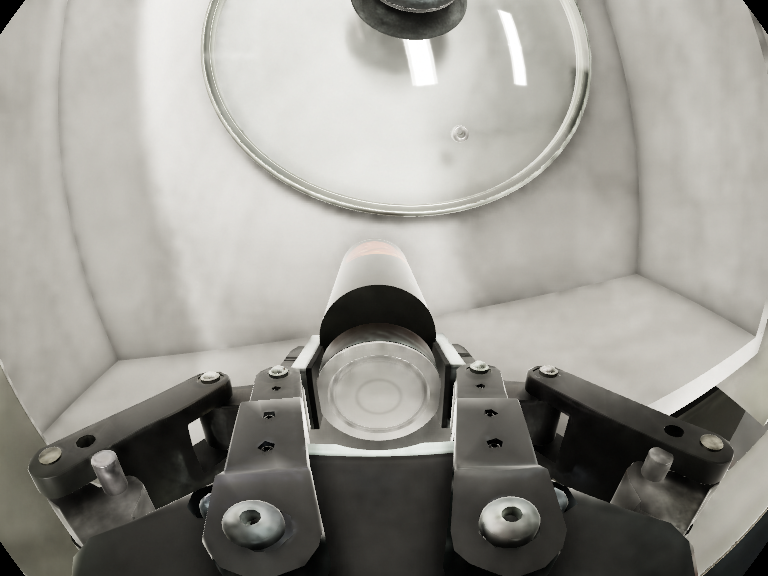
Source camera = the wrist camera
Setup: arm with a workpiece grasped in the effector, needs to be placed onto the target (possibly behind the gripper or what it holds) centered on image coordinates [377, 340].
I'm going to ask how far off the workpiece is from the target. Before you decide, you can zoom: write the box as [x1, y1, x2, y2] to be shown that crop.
[280, 260, 530, 510]
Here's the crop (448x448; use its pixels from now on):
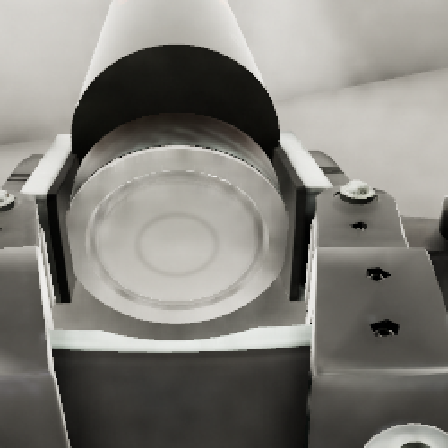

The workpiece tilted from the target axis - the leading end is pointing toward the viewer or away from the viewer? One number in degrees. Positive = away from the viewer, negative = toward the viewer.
0

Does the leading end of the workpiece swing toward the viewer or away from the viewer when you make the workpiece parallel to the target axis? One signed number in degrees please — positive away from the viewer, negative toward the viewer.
0

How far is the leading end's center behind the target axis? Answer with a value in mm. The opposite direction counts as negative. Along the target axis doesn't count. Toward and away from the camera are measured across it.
11.6

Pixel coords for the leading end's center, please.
[176, 205]

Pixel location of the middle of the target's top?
[175, 144]

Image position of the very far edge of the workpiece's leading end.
[180, 280]

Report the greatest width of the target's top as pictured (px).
210

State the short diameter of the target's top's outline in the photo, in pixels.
184

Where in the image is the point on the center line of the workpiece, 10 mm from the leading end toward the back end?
[176, 236]

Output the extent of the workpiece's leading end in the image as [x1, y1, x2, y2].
[73, 112, 278, 280]

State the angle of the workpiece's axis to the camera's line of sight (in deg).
35

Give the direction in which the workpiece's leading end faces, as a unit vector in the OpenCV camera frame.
[-0.03, -0.33, 0.94]

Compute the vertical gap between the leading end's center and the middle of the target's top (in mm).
3.5

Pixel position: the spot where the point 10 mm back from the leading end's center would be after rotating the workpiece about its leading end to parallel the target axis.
[177, 236]

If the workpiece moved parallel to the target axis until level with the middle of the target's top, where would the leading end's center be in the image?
[175, 195]

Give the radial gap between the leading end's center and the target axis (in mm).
11.6
